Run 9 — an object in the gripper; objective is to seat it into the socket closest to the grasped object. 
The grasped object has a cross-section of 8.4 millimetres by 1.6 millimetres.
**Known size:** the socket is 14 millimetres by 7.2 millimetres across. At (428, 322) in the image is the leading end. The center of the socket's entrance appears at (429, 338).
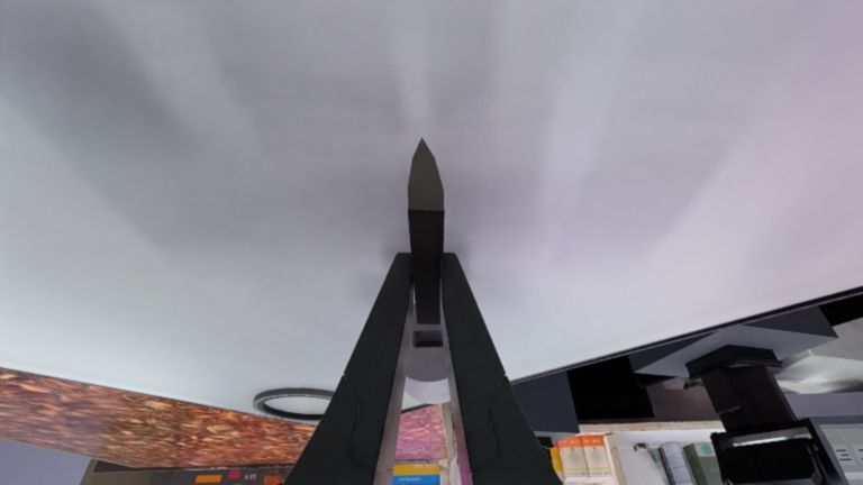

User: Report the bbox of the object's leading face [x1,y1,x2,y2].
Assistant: [416, 320, 440, 325]

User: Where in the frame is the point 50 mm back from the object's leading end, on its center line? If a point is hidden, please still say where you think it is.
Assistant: (427, 236)

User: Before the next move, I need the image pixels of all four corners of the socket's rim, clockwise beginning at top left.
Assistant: (412, 330), (446, 329), (447, 346), (412, 347)

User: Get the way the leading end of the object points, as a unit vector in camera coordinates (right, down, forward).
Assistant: [0.00, 0.59, 0.81]

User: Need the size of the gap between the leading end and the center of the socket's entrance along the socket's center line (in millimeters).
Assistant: 23.9 mm

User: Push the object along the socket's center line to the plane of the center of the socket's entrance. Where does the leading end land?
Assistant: (433, 348)

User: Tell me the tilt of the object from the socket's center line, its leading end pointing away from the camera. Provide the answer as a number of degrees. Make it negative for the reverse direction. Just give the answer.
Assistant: 1

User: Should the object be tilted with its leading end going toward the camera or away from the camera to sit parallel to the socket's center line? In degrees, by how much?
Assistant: Toward, 1°

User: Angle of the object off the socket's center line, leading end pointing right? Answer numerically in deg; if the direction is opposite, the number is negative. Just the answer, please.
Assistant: -4

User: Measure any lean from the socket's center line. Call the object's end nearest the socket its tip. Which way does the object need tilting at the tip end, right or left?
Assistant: Right

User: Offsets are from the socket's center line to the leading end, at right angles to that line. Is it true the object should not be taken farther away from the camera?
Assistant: No

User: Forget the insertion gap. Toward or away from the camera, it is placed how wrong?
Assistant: Too much toward the camera

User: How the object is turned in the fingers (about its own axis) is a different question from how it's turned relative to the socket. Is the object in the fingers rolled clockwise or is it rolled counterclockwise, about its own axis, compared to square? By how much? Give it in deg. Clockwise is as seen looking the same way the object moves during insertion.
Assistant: Clockwise, 2°

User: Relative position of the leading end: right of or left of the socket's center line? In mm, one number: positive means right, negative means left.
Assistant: 0.8

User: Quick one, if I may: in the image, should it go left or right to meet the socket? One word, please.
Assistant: left
